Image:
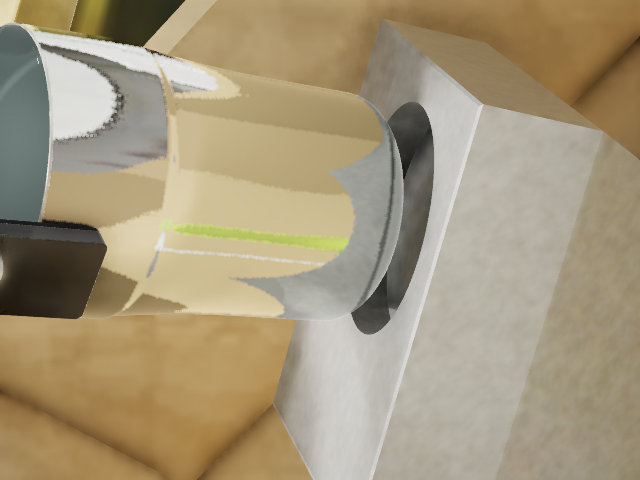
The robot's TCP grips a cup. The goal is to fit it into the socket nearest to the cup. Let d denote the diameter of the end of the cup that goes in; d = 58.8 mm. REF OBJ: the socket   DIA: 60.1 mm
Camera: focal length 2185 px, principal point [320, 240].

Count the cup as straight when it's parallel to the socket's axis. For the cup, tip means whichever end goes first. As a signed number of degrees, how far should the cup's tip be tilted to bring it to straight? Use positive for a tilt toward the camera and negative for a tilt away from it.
+12.4°
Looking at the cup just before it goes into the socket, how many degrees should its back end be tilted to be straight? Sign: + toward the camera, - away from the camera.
-12.4°
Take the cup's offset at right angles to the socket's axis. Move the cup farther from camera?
No
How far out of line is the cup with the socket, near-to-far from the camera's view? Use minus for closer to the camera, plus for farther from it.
+8.0 mm
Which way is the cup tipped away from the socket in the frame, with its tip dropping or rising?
rising
